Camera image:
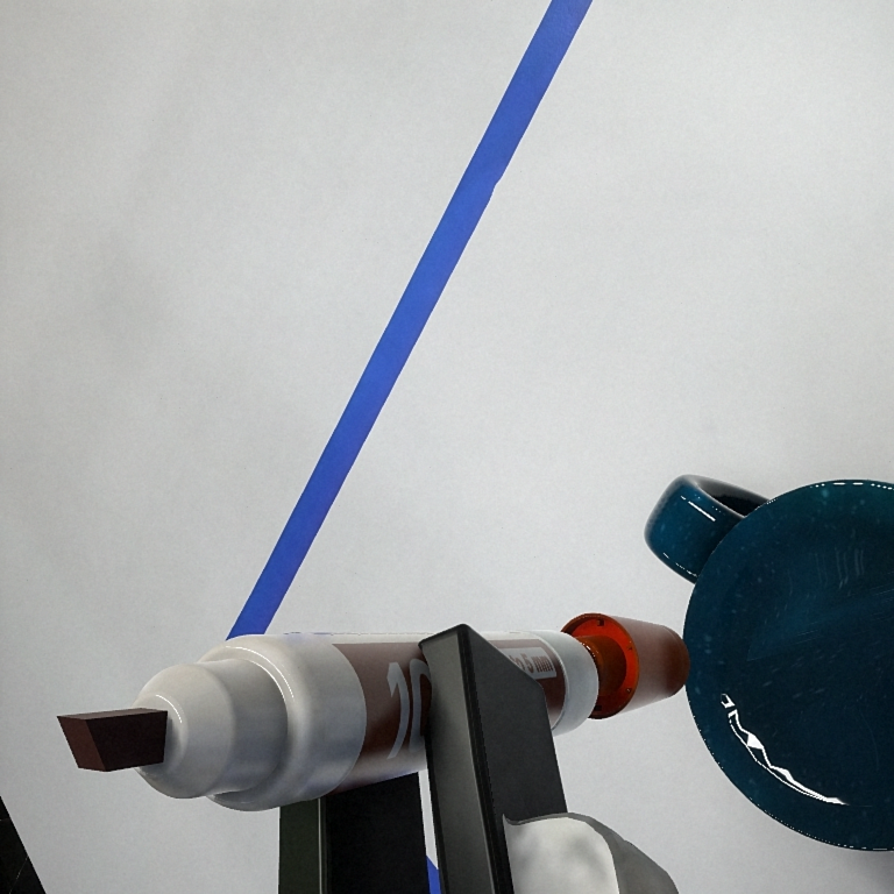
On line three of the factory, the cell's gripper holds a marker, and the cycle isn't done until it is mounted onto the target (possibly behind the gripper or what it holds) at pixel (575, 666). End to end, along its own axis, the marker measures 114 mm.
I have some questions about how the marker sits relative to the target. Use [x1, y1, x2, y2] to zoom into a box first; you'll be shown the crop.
[470, 630, 620, 780]
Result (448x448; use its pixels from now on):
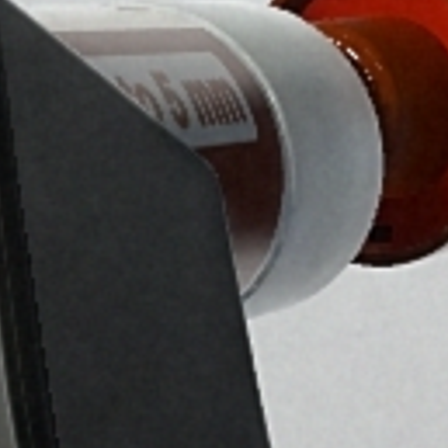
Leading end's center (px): [236, 156]
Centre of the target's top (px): [314, 110]
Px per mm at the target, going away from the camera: 13.9
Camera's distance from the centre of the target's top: 19.3 cm
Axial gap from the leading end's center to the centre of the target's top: 4.0 mm
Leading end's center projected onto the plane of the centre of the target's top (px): [276, 153]

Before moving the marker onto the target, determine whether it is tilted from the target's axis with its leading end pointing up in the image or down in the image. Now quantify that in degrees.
Up, 1.0 degrees

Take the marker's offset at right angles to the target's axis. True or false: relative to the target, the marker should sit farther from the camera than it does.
False

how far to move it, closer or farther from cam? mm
closer, 3.1 mm

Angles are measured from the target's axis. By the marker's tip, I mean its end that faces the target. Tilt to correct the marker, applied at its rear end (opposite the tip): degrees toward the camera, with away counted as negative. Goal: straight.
-16.6°

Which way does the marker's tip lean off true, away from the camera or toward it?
Away
